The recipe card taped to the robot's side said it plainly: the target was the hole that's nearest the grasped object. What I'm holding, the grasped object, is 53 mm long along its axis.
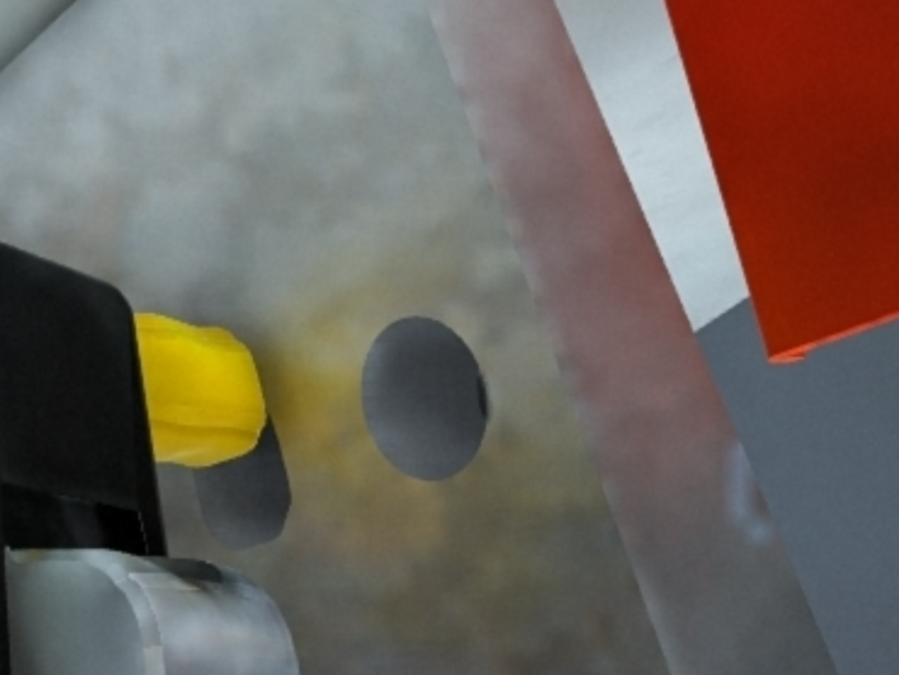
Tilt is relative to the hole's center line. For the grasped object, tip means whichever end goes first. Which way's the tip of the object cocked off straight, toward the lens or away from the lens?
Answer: Away
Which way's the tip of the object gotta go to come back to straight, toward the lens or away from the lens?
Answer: Toward
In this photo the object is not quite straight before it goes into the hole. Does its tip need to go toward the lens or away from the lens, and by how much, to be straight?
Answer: Toward the lens, 15°
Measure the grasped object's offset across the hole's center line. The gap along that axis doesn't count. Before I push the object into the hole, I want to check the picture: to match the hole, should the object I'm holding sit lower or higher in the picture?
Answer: lower
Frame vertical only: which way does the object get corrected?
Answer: Toward the bottom
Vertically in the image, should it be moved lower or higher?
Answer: Lower
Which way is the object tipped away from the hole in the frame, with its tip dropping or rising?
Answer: dropping
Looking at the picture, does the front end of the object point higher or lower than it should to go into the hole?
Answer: lower
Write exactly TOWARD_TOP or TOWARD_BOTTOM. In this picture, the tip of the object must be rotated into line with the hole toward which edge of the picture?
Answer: TOWARD_TOP
